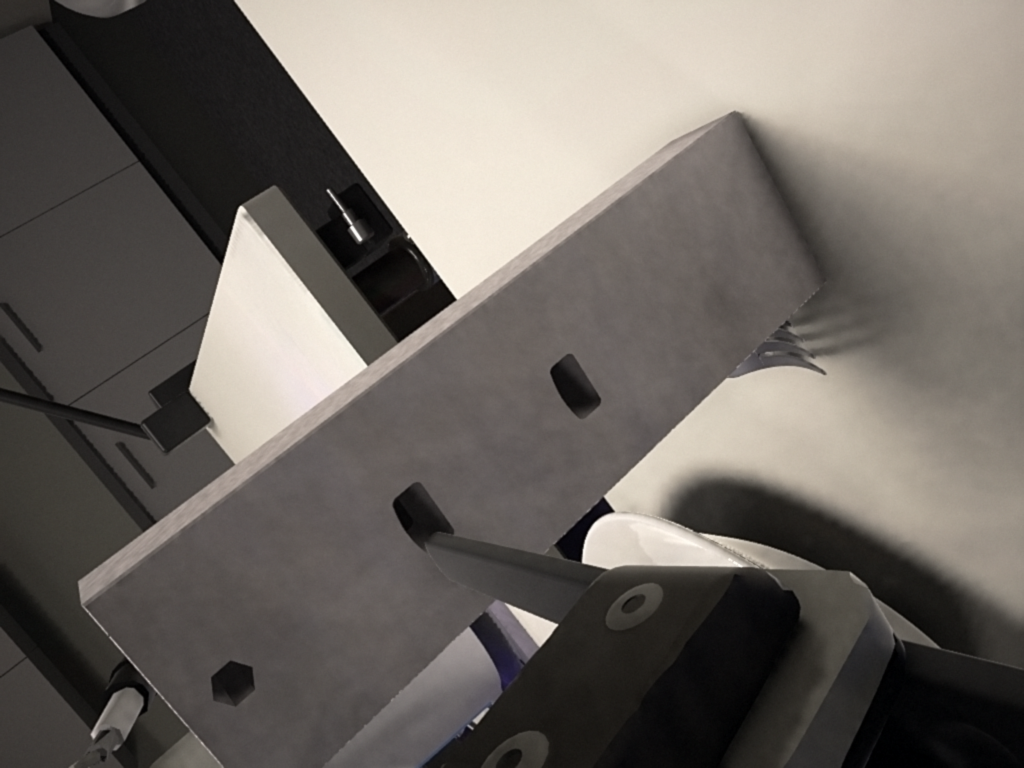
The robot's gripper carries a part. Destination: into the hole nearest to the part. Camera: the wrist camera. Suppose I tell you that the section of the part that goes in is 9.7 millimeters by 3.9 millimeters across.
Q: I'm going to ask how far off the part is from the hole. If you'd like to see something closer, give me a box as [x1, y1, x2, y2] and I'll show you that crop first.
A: [300, 380, 590, 670]
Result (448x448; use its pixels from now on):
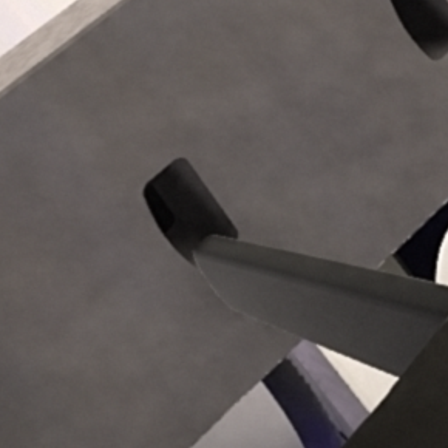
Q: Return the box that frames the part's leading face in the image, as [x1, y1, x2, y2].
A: [188, 233, 247, 306]
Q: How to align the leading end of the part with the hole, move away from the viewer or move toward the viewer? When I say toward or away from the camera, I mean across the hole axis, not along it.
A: Away
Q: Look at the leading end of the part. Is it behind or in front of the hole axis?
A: In front
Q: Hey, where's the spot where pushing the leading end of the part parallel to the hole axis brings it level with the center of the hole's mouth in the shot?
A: (142, 247)
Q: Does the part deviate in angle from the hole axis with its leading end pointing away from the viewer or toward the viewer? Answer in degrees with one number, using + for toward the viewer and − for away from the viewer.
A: -1
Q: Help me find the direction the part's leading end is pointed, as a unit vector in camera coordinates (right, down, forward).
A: [-0.45, 0.05, 0.89]
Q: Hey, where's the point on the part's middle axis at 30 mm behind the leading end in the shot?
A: (340, 312)
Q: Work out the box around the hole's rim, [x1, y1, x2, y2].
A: [143, 158, 238, 268]
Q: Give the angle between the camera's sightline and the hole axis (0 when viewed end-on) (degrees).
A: 23 deg
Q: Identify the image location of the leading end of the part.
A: (217, 271)
